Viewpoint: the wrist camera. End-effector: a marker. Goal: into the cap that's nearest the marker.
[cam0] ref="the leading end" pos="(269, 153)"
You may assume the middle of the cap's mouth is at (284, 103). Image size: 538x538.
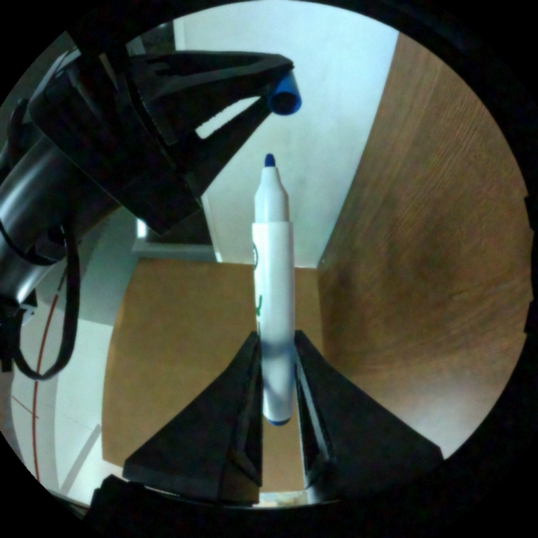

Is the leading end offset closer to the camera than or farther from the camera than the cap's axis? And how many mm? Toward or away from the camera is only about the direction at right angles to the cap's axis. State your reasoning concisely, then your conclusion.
Leading end at (269, 153), cap at (284, 103)
Gap along the axis ≈ 28.3 mm
Pushed straight in, it lands at (267, 111)
Its miss has a component of 6.2 px farther from the camera
Scale that way ≈ 1.64 px/mm
Offset = 6.2 / 1.64 = 3.8 mm
Final answer: Farther, 3.8 mm
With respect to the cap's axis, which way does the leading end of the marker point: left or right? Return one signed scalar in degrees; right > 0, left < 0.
2
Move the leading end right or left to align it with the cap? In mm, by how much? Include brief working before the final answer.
Leading end at (269, 153), cap at (284, 103)
Gap along the axis ≈ 28.3 mm
Pushed straight in, it lands at (267, 111)
Its miss has a component of 18.0 px left
Scale that way ≈ 2.21 px/mm
Offset = 18.0 / 2.21 = 8.1 mm
Final answer: Right, 8.1 mm
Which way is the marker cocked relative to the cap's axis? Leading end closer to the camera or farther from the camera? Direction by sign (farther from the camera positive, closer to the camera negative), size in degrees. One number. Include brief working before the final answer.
If it were straight, the marker would be seen about 48° from end-on
It's seen about 70° from end-on
Its rear end leans 70 - 48 = 22° farther from the camera, so its leading end points closer to the camera
Final answer: -22
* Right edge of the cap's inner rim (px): (299, 103)
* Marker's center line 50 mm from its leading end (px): (274, 280)
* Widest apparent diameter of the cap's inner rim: 30 px
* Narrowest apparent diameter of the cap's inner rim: 22 px
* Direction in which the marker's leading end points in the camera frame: [-0.04, -0.98, -0.18]
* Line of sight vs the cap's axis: 35°
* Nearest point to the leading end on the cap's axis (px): (290, 145)
